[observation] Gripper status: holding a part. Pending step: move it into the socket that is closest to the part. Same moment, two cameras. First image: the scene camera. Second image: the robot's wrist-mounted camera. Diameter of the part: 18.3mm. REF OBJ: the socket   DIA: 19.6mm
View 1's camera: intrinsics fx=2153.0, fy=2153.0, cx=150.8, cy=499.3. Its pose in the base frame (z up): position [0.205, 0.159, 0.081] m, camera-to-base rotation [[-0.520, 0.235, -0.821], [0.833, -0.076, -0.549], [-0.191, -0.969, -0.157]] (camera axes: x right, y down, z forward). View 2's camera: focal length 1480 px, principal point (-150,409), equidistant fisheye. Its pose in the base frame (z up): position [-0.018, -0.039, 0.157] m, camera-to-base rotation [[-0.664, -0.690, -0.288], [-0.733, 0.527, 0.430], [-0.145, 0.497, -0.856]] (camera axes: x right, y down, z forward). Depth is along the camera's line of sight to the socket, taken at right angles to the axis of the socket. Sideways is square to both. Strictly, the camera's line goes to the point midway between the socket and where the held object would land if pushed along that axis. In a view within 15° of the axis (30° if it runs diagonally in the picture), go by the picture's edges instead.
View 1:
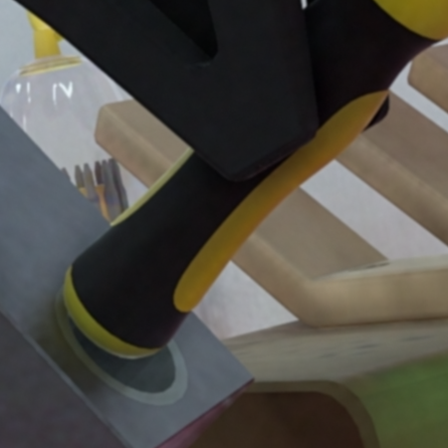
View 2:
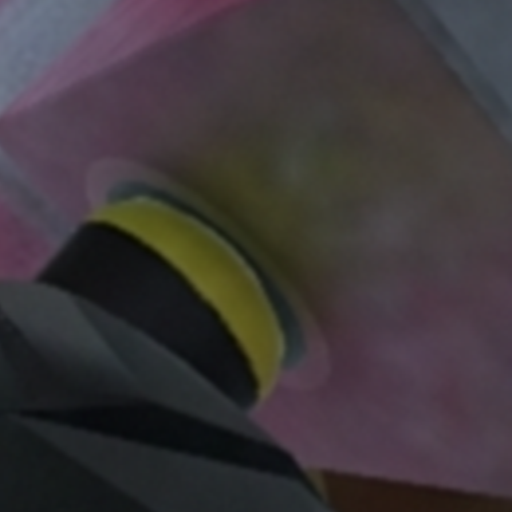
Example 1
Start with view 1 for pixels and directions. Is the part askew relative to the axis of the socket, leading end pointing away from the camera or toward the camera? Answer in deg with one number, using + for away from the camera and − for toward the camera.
3

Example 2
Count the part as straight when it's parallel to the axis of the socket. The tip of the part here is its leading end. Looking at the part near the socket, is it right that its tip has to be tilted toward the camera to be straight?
Yes
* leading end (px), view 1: (103,321)
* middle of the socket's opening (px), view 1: (122,341)
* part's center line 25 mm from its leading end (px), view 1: (201,211)
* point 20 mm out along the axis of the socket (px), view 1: (204,252)
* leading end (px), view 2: (216,269)
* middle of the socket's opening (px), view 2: (204,276)
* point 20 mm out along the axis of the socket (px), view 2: (27,468)
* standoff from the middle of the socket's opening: 0.4 mm
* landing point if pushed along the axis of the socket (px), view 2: (219,265)
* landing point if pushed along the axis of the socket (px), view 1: (101,323)

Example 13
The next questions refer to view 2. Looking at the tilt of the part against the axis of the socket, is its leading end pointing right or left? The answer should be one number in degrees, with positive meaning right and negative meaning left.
3

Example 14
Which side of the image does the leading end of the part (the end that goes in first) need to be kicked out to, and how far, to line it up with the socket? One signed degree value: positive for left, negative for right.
3°

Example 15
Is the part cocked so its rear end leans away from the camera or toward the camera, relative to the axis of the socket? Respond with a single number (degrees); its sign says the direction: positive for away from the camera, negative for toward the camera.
-1
